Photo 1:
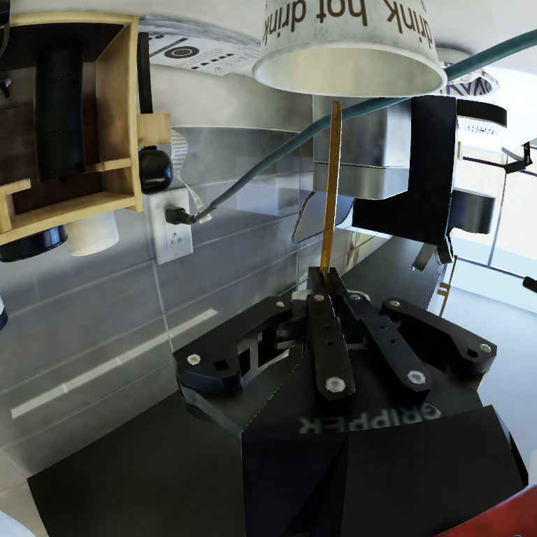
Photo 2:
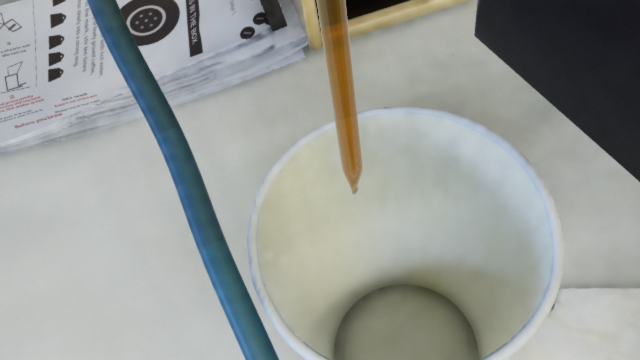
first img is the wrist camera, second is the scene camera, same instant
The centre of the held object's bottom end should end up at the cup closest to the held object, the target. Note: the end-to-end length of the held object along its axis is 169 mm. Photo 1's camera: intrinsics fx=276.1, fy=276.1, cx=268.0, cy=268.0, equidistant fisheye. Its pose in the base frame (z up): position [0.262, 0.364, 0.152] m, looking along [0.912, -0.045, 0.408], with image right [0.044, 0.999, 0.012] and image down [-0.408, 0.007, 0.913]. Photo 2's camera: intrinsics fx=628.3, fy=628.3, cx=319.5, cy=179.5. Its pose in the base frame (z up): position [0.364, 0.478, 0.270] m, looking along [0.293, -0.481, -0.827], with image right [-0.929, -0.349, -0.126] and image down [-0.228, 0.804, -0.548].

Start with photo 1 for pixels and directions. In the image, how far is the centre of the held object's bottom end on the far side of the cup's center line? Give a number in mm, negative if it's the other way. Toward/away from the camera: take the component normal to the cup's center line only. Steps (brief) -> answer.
Photo 1: leading end at (337, 101), cup at (349, 78)
Photo 2: leading end at (355, 188), cup at (398, 227)
Let g be the gap along the axis, d the offset away from photo 1's camera, and s the offset to the right in photo 1
s ≈ -6.2 mm
In photo 1 it looks 12.2 mm out along the axis: 0.96 g + 0.27 d + 0.01 s = 12.2
In photo 2 it looks -11.6 mm across the axis (right is positive): -0.99 d - 0.11 s = -11.6
Solving: g = 9.3 mm, d = 12.4 mm
Answer: 12.4

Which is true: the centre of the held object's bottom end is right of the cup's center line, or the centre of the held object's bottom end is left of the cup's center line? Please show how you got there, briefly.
Leading end at (337, 101), cup at (349, 78)
Gap along the axis ≈ 9.3 mm
Pushed straight in, it lands at (336, 84)
Its miss has a component of 12.9 px left
Scale that way ≈ 2.06 px/mm
Offset = 12.9 / 2.06 = 6.3 mm
Answer: Left
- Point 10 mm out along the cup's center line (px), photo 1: (349, 98)
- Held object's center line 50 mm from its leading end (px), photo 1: (331, 195)
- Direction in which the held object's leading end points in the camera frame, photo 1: [0.02, -0.91, -0.41]
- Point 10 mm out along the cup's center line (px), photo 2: (398, 209)
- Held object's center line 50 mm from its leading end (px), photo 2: (338, 55)
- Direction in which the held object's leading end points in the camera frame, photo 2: [0.12, 0.58, 0.81]
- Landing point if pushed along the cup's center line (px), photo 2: (357, 205)
